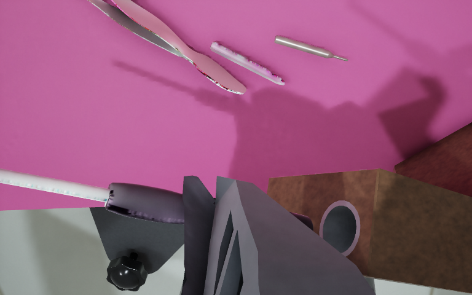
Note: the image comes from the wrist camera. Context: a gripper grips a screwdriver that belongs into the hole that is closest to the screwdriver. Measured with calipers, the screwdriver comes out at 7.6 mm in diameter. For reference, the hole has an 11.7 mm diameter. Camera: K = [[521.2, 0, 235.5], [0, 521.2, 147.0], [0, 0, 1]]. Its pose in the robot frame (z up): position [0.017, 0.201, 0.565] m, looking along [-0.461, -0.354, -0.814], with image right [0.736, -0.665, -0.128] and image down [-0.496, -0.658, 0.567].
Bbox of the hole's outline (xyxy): [322, 205, 356, 253]

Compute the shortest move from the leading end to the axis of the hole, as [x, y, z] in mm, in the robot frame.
[1.0, 1.0, -1.6]

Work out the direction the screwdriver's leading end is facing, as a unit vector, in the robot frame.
[0.36, -0.88, -0.32]
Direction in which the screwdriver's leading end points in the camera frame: [0.89, 0.22, 0.41]

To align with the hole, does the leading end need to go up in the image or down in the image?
Up

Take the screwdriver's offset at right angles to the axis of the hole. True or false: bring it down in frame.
False
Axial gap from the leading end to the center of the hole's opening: 10 mm
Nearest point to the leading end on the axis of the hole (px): (307, 222)

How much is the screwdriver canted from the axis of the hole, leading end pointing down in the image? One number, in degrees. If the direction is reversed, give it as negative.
-1

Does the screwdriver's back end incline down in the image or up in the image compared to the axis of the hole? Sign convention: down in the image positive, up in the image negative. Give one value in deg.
+1
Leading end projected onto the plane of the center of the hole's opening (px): (338, 237)
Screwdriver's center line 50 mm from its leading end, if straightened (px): (100, 188)

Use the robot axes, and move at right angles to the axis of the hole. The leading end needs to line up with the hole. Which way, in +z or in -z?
-z
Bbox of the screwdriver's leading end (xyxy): [297, 216, 314, 246]
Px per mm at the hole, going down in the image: 4.1
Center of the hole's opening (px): (338, 229)
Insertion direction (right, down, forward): [0.83, 0.24, 0.50]

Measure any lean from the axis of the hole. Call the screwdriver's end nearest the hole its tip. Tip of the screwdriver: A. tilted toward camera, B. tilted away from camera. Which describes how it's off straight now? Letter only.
A

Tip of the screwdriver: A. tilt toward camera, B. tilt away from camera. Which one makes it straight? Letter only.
B
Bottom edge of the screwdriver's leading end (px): (303, 246)
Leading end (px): (306, 231)
